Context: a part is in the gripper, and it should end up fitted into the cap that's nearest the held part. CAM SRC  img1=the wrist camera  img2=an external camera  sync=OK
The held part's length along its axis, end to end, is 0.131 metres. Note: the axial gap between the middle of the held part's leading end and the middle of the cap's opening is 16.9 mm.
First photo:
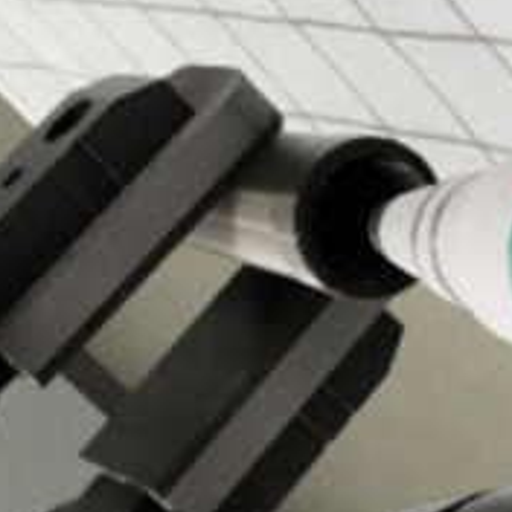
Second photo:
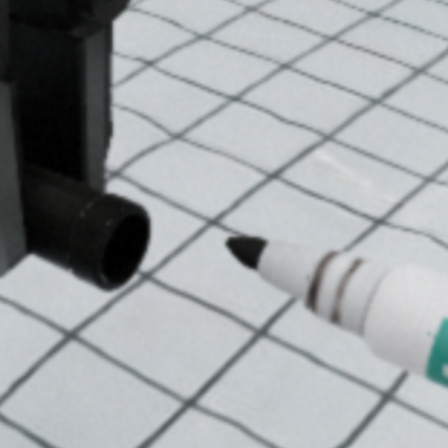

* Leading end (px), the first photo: [375, 225]
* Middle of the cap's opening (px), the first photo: [374, 219]
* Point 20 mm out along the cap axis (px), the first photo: [468, 238]
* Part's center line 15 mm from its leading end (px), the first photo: [450, 235]
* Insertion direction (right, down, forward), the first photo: [-0.52, -0.12, 0.84]
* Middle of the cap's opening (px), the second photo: [125, 249]
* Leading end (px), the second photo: [227, 241]
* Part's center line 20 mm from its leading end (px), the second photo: [331, 284]
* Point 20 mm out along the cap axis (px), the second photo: [220, 290]
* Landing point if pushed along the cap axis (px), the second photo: [146, 208]
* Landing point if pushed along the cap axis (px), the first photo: [299, 210]

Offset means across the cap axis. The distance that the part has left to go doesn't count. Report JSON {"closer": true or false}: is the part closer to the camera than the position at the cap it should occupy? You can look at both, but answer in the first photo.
{"closer": true}

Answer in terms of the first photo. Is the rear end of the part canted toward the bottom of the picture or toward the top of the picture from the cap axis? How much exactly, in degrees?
Up, 1.6 deg

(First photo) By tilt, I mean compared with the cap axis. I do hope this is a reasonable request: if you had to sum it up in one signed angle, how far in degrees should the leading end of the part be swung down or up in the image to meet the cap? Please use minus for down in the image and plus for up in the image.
+1.6°

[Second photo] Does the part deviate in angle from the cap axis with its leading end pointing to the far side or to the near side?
Near side
